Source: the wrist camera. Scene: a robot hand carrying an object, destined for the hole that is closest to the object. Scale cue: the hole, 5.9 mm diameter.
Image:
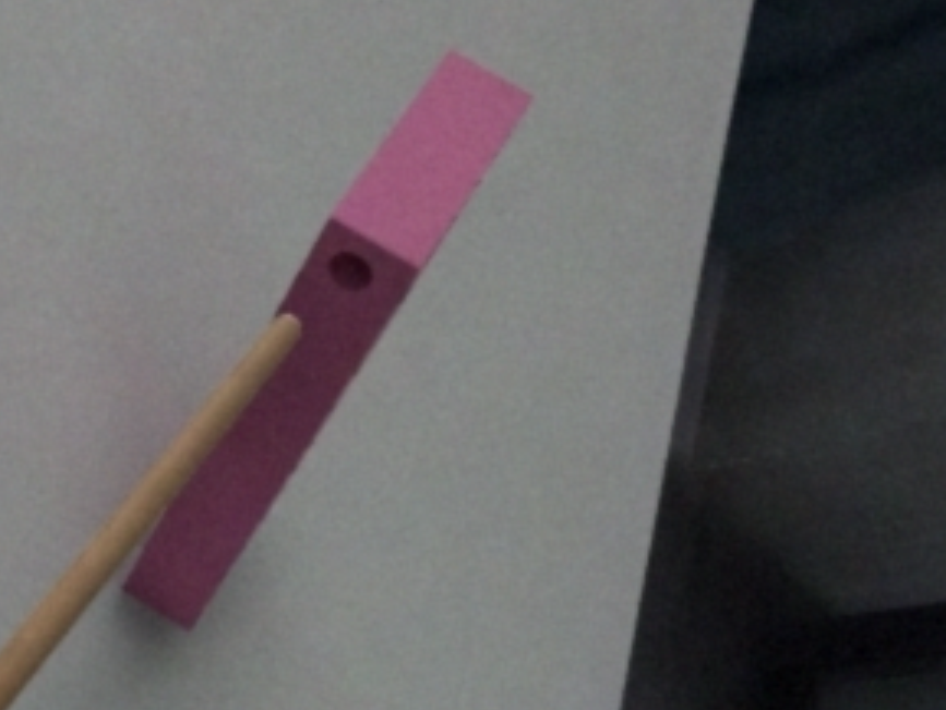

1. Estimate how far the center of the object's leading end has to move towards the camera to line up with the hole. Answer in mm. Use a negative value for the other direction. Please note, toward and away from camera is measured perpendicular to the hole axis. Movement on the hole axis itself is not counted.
-3

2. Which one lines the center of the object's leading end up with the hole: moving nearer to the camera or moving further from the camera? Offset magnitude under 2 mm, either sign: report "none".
Further

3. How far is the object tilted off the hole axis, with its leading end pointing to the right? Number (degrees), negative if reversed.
+3

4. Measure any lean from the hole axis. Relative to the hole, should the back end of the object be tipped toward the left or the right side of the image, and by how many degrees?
Toward the right side, 3 degrees

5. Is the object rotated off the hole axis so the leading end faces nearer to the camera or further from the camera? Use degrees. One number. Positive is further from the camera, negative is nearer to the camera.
-12
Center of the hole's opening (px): (350, 271)
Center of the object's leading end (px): (293, 320)
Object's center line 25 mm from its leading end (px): (182, 457)
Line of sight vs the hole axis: 41°

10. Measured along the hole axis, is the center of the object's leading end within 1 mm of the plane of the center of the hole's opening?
No
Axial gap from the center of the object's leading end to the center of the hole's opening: 17 mm
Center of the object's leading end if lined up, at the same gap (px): (298, 346)
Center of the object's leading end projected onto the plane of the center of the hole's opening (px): (345, 245)
